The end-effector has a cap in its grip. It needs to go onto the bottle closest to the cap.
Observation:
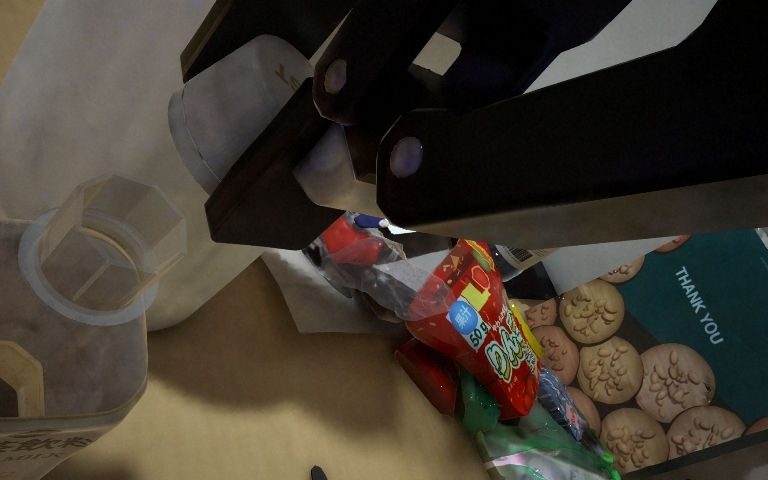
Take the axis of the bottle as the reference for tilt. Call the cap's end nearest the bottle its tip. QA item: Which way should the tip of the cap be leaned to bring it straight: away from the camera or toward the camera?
The tip should be leaned 7° away from the camera.
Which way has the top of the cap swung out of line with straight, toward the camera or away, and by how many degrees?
Away from the camera, 7°
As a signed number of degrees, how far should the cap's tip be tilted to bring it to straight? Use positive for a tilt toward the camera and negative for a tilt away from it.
-7°
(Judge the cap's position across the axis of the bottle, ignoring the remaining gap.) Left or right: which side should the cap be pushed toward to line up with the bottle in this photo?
left
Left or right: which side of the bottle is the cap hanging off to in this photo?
right
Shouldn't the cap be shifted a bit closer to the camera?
Yes
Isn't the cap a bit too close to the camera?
No
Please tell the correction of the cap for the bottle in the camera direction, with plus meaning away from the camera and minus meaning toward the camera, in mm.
-6.9 mm
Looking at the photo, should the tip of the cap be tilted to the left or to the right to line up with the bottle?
To the right.
